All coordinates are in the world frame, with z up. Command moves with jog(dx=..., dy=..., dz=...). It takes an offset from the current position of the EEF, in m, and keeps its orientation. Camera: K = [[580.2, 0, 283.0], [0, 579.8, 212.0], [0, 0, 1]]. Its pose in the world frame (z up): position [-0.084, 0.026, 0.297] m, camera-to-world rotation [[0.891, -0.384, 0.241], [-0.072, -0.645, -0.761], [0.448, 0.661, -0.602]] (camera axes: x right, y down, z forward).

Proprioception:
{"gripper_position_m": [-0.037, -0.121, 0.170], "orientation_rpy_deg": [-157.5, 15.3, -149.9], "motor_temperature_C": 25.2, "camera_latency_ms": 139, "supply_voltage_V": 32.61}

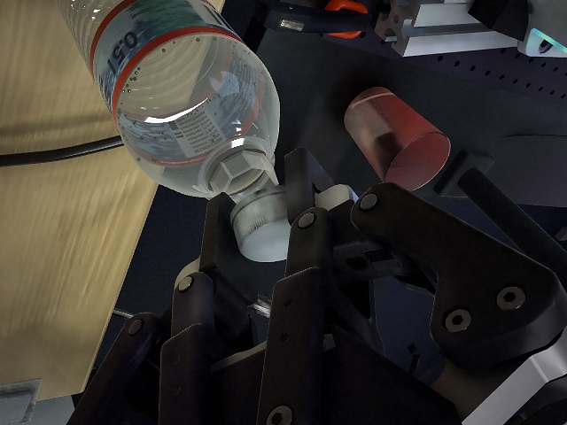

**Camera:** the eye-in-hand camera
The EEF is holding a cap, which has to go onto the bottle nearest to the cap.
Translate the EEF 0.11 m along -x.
jog(dx=-0.110, dy=0.000, dz=0.000)
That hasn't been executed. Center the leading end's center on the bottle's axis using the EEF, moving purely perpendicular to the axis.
jog(dx=-0.001, dy=-0.005, dz=0.000)
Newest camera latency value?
139 ms
